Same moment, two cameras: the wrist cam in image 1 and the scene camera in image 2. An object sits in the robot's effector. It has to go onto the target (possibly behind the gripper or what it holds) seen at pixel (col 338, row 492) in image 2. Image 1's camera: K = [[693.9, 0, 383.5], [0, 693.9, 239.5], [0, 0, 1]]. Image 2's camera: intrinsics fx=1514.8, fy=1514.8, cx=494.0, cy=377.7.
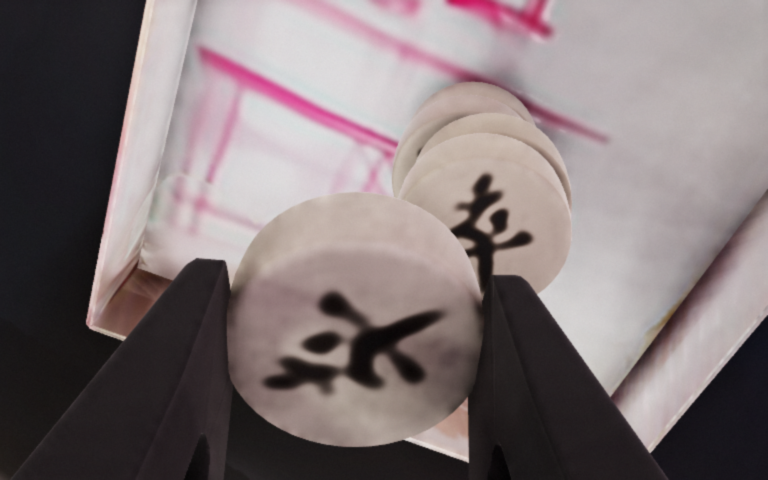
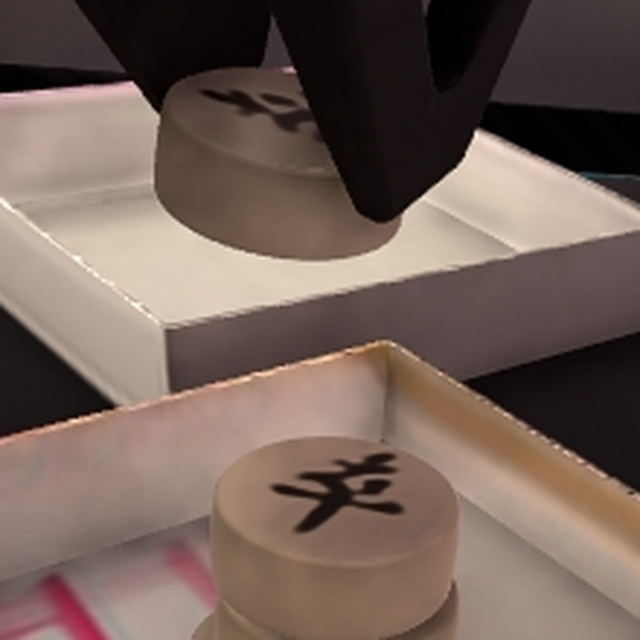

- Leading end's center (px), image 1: (356, 294)
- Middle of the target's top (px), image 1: (481, 241)
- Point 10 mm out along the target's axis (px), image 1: (482, 278)
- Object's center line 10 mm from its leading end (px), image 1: (354, 353)
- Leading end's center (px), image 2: (278, 205)
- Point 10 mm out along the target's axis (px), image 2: (345, 409)
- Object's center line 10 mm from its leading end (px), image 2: (292, 118)
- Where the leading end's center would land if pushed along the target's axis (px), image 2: (266, 423)
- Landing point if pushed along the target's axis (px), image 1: (381, 190)
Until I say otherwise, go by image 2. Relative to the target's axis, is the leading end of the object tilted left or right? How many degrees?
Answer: 5° left
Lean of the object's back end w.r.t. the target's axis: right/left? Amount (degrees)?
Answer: 5° right
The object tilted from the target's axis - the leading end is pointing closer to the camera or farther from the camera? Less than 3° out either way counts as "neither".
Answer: Farther
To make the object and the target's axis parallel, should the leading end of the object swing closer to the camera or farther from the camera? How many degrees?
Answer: 4° closer
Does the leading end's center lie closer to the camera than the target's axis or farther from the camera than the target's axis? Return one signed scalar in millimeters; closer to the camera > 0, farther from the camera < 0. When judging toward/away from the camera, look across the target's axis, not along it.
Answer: -14
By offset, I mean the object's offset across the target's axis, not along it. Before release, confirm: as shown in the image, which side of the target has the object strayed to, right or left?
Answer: Left
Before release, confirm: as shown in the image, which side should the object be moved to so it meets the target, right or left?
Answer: Right
